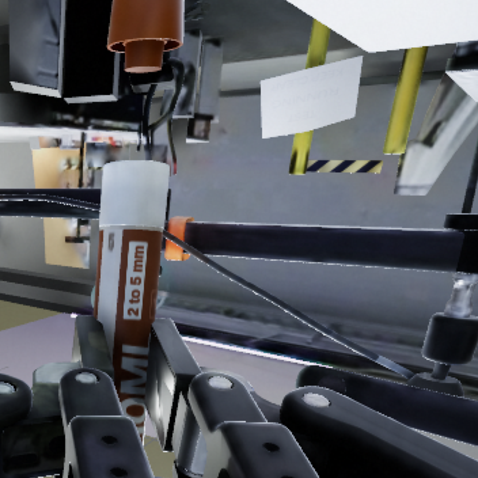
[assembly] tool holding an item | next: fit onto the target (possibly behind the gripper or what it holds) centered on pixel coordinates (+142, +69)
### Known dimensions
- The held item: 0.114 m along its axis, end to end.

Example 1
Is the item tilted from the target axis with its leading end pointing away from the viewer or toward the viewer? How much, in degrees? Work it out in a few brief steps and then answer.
If it were straight, the item would be seen about 89° from end-on
It's seen about 80° from end-on
Its back end leans 89 - 80 = 9° toward the viewer, so its leading end points away from the viewer
Answer: Away, 9 deg
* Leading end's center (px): (136, 166)
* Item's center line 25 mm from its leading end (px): (128, 259)
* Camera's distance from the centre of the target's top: 17.1 cm
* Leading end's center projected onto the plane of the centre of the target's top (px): (142, 72)
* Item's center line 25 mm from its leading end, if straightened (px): (129, 258)
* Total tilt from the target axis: 10 deg
